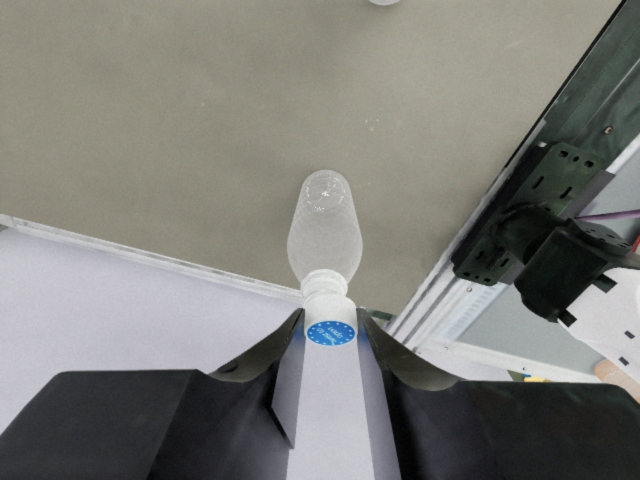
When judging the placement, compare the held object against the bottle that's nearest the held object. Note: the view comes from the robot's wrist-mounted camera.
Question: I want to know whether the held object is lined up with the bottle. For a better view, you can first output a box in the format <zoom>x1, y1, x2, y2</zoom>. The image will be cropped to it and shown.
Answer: <zoom>270, 250, 380, 360</zoom>
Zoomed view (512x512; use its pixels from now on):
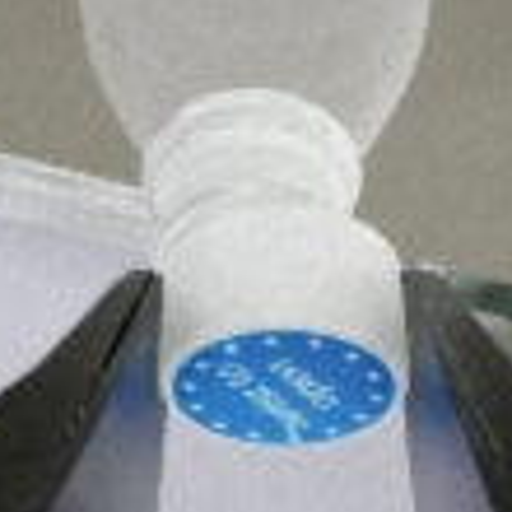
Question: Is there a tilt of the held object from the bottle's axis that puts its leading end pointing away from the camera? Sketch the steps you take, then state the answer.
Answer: If it were straight, the held object would be seen about 47° from end-on
It's seen about 56° from end-on
Its tail end leans 56 - 47 = 9° away from the camera, so its leading end points towards the camera
So: no
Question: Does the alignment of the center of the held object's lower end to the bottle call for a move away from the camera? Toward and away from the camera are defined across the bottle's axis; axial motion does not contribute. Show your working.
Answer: Leading end at (282, 278), bottle at (249, 280)
Gap along the axis ≈ 4.7 mm
Pushed straight on, it lands at (281, 251)
Its miss has a component of 29.6 px towards the camera
Scale that way ≈ 5.41 px/mm
Offset = 29.6 / 5.41 = 5.5 mm
So: yes
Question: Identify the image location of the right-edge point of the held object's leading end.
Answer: (401, 279)
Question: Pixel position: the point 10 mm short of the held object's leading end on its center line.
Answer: (282, 349)
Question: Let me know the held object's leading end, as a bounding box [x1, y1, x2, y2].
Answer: [163, 204, 402, 342]
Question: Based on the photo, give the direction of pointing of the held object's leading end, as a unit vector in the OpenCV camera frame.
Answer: [0.02, -0.65, 0.76]
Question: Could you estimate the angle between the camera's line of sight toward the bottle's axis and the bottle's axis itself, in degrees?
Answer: 47 degrees
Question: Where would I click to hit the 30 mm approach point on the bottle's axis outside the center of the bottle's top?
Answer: (244, 484)
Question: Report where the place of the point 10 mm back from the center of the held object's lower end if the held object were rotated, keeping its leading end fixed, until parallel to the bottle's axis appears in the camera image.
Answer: (282, 341)
